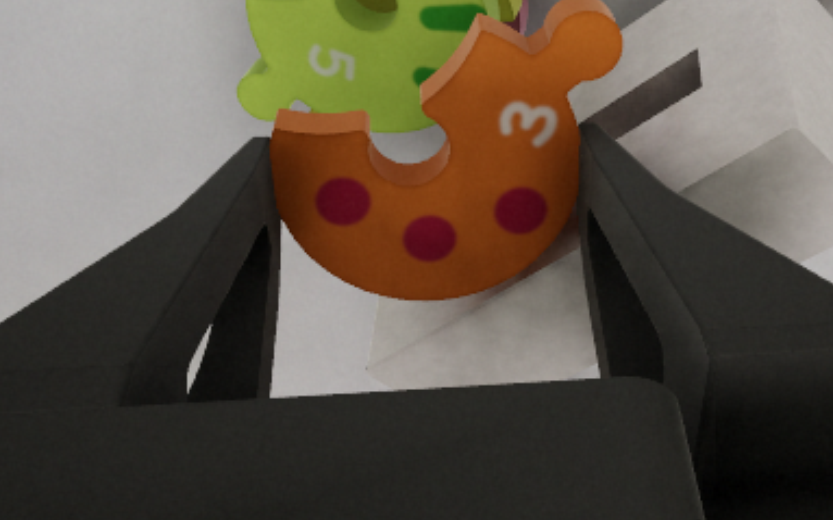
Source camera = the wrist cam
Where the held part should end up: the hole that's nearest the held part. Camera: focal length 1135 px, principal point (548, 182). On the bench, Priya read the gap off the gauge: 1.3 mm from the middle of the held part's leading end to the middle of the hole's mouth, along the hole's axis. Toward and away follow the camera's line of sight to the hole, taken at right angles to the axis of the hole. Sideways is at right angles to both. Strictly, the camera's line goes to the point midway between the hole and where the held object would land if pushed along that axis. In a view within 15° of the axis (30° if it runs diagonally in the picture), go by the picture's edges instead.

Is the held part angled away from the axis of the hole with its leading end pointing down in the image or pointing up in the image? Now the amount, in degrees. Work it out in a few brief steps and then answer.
Leading end at (517, 259)
30 mm back along its center line: (406, 134)
If it were straight, that would be at (386, 163)
The difference has a component of 34.4 px up in the image
At about 6.37 px/mm, that's 34.4 / 6.37 = 5.4 mm
Its back end leans asin(5.4 / 30) = 10° that way, so its leading end points down in the image
So: down, 10°
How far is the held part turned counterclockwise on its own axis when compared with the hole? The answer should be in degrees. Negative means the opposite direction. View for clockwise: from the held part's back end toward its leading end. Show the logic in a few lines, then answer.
Across its leading end, its midline runs from (478, 286) to (557, 232)
Matched to the hole, that would run from (479, 277) to (557, 241)
So it's rolled about 18° counterclockwise
So: 18
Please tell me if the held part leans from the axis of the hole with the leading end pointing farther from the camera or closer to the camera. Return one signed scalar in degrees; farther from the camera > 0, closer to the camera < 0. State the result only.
-5
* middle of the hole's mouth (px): (584, 138)
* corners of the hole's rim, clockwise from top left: (484, 183), (697, 47), (702, 86), (481, 222)
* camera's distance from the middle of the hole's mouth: 20.2 cm
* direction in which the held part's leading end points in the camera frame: [0.58, 0.69, 0.43]
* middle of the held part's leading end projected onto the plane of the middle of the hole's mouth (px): (522, 263)
